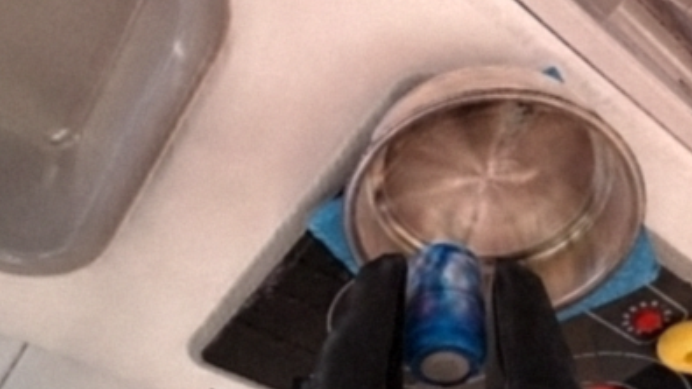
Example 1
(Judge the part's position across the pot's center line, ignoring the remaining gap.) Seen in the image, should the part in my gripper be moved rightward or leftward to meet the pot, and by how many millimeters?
Rightward, 15.3 mm
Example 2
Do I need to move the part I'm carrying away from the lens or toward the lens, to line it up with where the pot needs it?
I need to move it away from the lens.
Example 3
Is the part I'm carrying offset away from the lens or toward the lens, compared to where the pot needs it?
It's offset toward the lens.
